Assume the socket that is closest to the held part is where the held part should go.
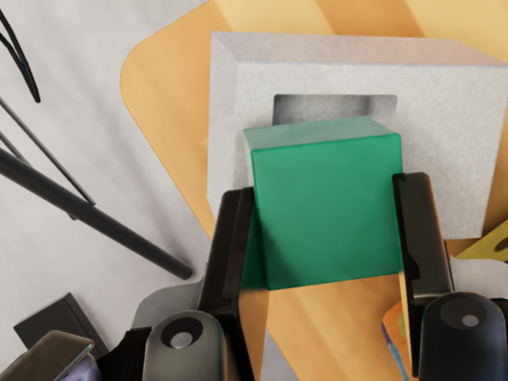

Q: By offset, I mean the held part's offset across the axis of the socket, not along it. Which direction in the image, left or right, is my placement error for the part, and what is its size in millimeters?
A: Left, 6.8 mm
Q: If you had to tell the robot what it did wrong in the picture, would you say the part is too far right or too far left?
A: I'd say it's too far left.
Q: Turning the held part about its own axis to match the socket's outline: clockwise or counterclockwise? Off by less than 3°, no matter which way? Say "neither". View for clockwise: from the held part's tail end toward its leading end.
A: clockwise
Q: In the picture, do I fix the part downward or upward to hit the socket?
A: Fix it upward in the picture.
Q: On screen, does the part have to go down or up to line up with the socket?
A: Up
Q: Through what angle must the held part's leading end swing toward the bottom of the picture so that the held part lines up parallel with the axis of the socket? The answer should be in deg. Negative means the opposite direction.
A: -11
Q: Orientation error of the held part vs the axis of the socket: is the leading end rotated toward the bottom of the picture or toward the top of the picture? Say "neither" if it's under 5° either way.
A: down
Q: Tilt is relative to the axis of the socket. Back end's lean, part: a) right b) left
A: b
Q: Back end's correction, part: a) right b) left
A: a
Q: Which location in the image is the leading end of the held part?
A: (311, 182)
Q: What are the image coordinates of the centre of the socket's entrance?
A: (331, 154)
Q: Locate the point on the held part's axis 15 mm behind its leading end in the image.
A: (321, 196)
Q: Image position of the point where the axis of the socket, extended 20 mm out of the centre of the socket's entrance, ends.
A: (359, 186)
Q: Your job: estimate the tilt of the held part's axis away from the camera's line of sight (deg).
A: 15
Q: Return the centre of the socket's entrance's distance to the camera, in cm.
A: 17.3 cm
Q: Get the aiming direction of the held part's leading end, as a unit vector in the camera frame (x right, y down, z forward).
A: [-0.14, -0.24, 0.96]
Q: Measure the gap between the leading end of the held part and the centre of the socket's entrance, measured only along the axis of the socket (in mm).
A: 5.5
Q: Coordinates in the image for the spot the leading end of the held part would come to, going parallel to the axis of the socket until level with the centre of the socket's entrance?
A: (304, 173)
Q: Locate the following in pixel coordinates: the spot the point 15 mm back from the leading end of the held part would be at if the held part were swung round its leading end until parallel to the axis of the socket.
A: (330, 208)
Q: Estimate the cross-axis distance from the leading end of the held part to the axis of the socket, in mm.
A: 8.0
